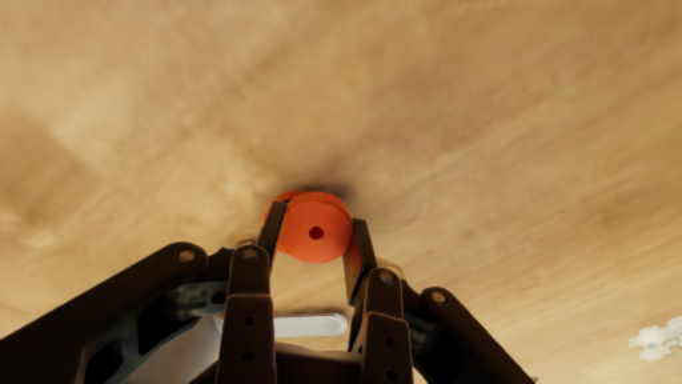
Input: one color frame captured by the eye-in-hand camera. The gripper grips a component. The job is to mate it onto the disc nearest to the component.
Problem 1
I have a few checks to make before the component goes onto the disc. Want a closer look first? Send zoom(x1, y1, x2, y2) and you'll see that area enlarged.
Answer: zoom(220, 100, 410, 290)
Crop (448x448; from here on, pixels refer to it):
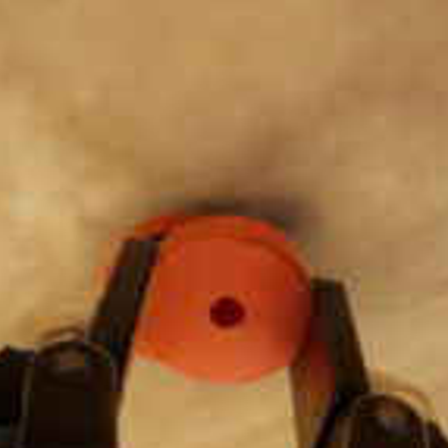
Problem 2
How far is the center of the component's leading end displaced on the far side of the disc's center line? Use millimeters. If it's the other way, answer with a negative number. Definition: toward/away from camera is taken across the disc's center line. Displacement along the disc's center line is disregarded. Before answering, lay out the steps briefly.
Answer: Leading end at (228, 288), disc at (180, 304)
Gap along the axis ≈ 2.5 mm
Pushed straight on, it lands at (228, 282)
Its miss has a component of 28.1 px nearer to the camera
Scale that way ≈ 3.77 px/mm
Offset = 28.1 / 3.77 = 7.5 mm
Final answer: -7.5
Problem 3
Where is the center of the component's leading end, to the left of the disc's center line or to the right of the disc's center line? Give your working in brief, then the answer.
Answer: Leading end at (228, 288), disc at (180, 304)
Gap along the axis ≈ 2.5 mm
Pushed straight on, it lands at (228, 282)
Its miss has a component of 44.7 px to the right
Scale that way ≈ 4.57 px/mm
Offset = 44.7 / 4.57 = 9.8 mm
Final answer: right
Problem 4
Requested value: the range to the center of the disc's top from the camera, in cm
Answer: 15.6 cm
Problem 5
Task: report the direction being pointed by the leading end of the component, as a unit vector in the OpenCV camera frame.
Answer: [-0.04, -0.45, 0.89]
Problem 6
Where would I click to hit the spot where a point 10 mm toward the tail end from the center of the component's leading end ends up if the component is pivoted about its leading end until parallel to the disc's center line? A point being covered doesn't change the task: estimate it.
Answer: (226, 316)
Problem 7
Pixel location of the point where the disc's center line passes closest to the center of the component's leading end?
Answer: (179, 311)
